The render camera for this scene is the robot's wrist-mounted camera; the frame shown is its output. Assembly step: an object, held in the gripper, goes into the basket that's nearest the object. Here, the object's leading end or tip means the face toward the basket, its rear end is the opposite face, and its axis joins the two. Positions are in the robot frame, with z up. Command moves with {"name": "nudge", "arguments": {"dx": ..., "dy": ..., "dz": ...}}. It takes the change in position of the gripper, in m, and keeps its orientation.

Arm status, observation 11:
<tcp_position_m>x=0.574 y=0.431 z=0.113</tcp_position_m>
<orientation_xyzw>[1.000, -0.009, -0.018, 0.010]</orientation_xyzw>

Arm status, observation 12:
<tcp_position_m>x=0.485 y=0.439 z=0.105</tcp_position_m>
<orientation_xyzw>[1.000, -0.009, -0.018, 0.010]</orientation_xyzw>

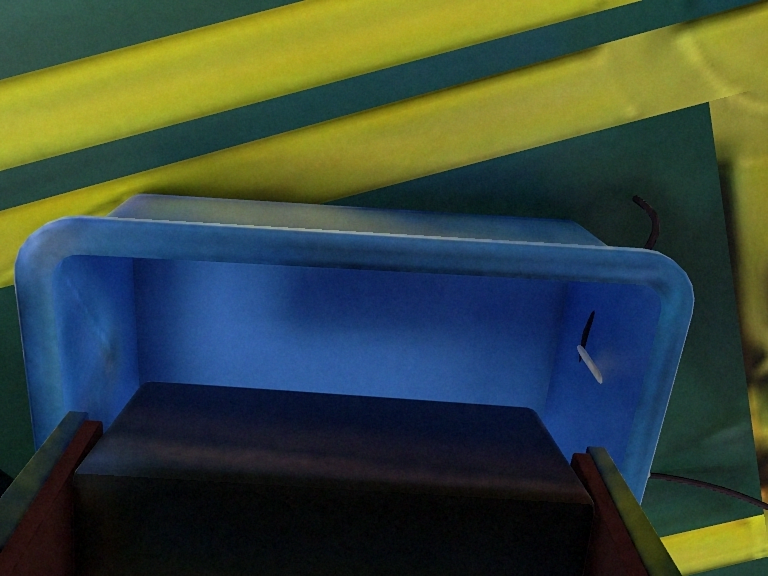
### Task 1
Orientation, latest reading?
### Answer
[1.000, -0.009, -0.018, 0.010]

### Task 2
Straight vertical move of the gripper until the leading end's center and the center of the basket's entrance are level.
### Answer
{"name": "nudge", "arguments": {"dx": 0.000, "dy": 0.000, "dz": -0.006}}

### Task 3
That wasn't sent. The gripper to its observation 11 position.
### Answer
{"name": "nudge", "arguments": {"dx": 0.089, "dy": -0.008, "dz": 0.008}}
